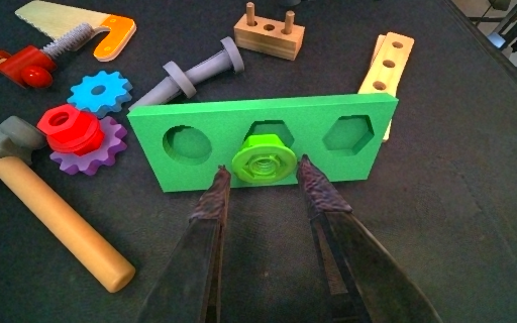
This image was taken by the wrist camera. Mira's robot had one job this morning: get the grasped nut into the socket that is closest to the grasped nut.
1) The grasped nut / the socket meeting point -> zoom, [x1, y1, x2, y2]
[210, 70, 330, 190]
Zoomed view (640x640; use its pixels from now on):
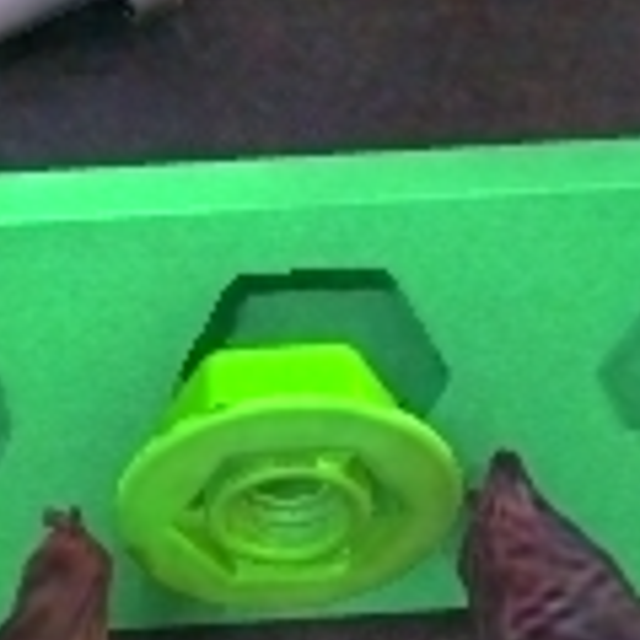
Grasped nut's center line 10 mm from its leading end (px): (287, 501)
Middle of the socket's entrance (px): (310, 386)
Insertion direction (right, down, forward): [-0.05, -0.61, 0.79]
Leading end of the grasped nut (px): (279, 427)
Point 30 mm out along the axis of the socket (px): (340, 564)
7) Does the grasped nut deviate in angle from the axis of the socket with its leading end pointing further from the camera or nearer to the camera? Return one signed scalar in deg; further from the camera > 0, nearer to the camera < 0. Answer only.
-14
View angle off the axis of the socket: 33 degrees
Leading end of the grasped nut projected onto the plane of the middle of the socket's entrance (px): (275, 389)
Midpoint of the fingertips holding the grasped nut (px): (284, 491)
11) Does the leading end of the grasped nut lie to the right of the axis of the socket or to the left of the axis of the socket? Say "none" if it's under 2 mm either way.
Left
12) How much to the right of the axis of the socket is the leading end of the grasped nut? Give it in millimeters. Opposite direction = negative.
-4.0
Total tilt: 14 degrees
